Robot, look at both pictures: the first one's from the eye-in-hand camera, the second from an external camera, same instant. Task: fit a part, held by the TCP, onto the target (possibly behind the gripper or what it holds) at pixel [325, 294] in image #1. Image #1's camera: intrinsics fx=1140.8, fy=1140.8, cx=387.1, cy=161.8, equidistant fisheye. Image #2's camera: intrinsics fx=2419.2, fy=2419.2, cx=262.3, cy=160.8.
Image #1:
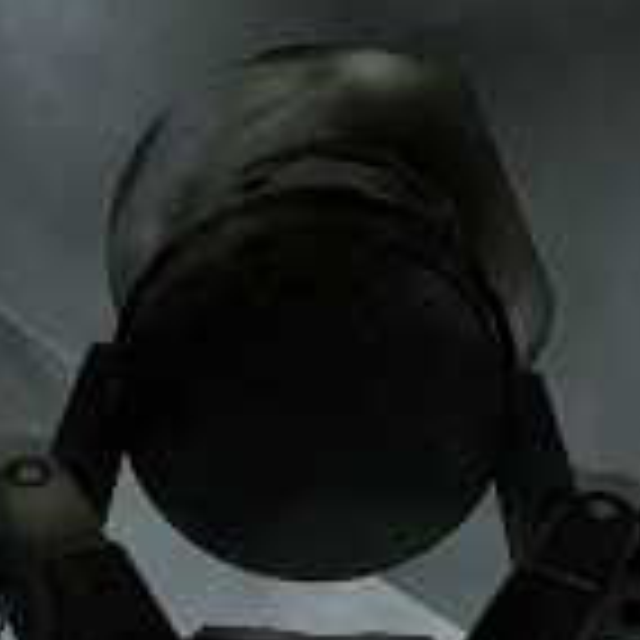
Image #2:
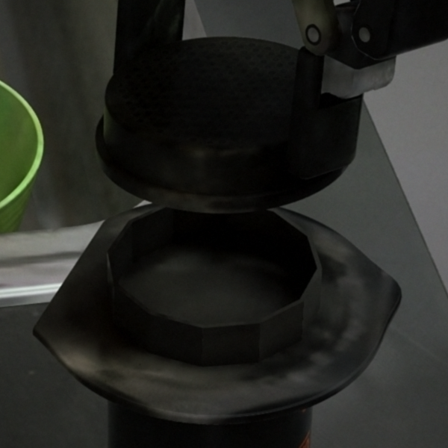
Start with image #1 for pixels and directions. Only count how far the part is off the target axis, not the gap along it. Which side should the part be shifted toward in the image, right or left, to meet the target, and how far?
Left, 1.4 mm
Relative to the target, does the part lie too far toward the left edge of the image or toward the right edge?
It lies too far toward the right edge.
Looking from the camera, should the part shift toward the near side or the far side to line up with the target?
Near side
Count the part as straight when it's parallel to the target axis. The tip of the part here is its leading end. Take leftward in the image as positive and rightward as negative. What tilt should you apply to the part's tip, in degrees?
-4.8°
